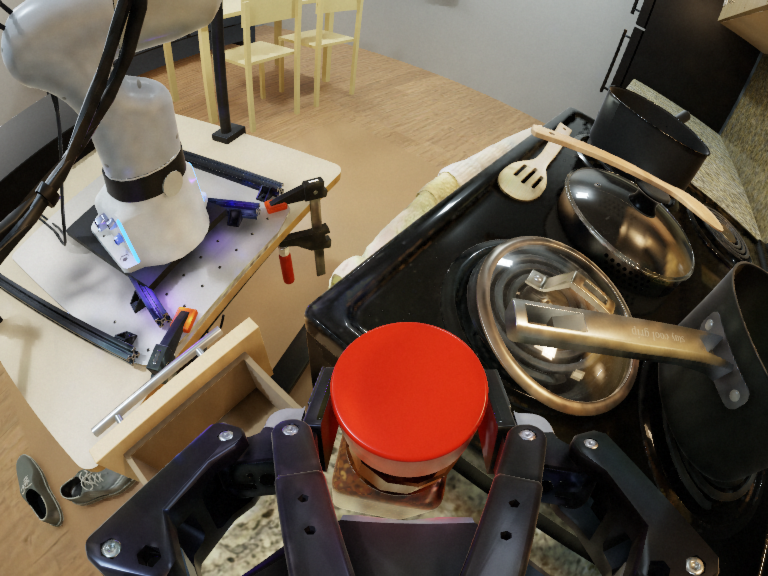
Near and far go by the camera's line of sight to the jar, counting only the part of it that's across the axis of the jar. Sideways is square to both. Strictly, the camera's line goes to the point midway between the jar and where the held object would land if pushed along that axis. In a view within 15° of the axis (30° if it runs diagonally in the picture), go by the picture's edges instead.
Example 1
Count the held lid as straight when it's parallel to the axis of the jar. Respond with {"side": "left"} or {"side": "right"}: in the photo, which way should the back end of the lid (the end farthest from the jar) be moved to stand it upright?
{"side": "right"}
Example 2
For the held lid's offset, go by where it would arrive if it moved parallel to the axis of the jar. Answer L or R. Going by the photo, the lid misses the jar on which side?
L
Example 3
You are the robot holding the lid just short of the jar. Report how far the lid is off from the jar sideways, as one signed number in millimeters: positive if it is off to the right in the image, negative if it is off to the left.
-4.3 mm
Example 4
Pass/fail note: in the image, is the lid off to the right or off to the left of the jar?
Off to the left
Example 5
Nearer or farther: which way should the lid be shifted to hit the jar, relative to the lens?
Nearer
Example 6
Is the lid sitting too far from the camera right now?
Yes
